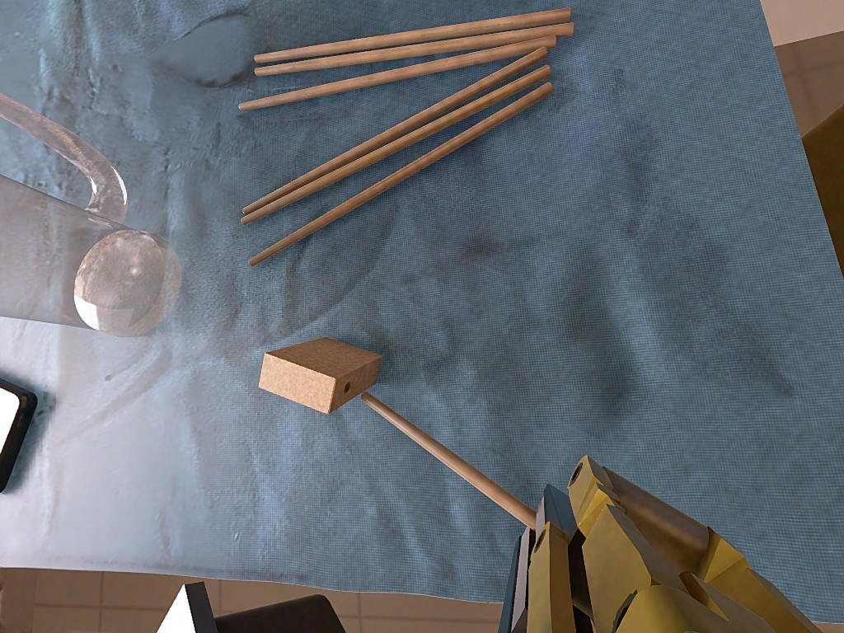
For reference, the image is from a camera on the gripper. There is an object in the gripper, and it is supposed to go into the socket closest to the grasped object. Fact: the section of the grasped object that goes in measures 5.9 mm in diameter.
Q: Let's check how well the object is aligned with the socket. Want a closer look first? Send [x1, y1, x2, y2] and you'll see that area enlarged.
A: [300, 340, 400, 440]
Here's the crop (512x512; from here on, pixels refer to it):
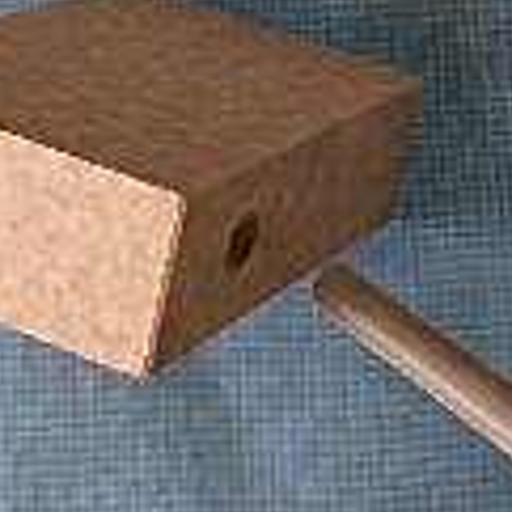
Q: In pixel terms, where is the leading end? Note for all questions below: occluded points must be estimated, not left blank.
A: (325, 279)
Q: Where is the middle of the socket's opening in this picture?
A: (242, 242)
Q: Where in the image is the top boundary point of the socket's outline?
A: (255, 210)
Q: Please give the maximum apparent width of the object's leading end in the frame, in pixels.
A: 51 px
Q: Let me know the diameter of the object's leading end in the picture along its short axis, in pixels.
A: 24 px
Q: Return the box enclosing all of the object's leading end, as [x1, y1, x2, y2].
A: [307, 258, 343, 301]
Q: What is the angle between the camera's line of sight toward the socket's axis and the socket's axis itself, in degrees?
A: 68°
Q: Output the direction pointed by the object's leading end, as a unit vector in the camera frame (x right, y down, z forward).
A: [-0.78, -0.42, 0.47]
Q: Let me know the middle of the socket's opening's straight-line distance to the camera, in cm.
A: 20.2 cm
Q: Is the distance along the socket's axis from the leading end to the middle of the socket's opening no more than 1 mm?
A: no
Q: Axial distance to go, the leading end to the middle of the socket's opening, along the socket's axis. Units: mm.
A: 6.7 mm
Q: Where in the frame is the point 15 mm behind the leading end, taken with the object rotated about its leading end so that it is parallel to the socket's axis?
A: (455, 327)
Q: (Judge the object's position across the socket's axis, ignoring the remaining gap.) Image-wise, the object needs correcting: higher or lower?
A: Higher
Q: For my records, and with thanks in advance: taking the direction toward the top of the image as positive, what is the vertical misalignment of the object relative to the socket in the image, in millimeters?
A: -0.6 mm
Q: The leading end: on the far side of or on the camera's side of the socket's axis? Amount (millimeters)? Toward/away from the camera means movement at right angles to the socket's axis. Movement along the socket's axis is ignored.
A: far side, 8.6 mm
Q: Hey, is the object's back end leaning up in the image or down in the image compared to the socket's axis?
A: down
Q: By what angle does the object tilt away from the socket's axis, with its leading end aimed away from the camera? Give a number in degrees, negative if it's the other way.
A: 11
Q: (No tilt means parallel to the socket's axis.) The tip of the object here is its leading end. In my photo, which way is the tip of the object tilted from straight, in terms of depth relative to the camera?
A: Away from the camera
